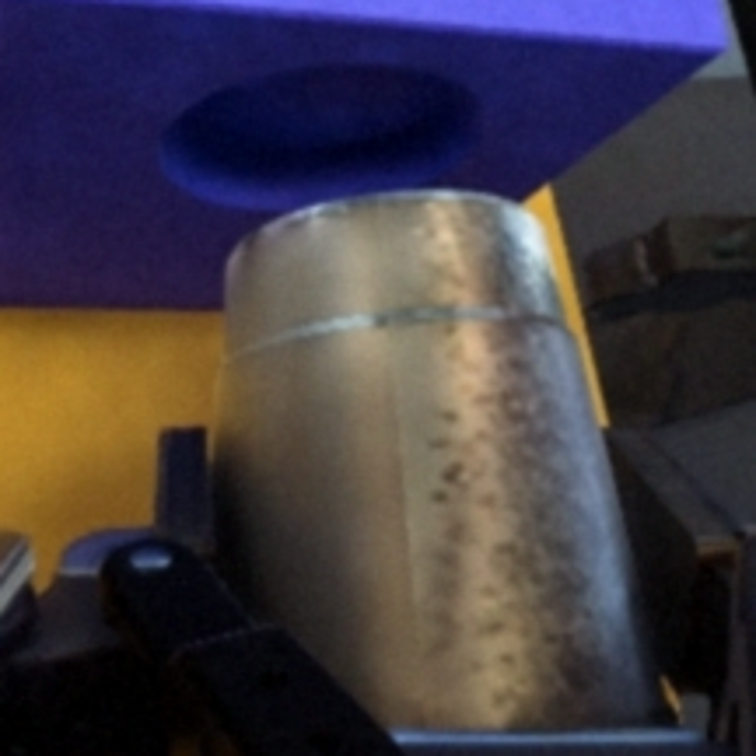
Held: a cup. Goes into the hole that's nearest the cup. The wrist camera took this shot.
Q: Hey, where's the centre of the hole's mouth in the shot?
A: [319, 148]
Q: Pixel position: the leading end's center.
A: [380, 246]
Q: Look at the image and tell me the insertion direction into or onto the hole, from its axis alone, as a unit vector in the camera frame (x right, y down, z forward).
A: [-0.05, -0.97, 0.24]
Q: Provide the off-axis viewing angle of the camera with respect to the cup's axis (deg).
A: 71.9
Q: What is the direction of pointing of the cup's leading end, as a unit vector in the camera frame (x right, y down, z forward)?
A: [-0.06, -0.97, 0.23]
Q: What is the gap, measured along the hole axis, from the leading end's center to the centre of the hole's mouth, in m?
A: 0.0165
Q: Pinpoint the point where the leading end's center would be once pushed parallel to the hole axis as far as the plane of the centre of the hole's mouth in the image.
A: [371, 148]
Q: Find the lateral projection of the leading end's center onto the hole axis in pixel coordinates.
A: [327, 247]
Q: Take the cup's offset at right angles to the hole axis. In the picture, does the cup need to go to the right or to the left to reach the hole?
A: It needs to go to the left.
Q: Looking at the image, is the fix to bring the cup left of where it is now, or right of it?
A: The fix is to bring it left.
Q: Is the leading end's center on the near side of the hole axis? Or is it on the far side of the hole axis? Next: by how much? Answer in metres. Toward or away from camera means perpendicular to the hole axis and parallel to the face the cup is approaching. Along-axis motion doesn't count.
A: 0.0020 m to the far side
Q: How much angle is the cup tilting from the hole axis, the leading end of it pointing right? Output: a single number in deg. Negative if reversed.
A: -0.3
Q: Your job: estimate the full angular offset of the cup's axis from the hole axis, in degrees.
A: 0.7
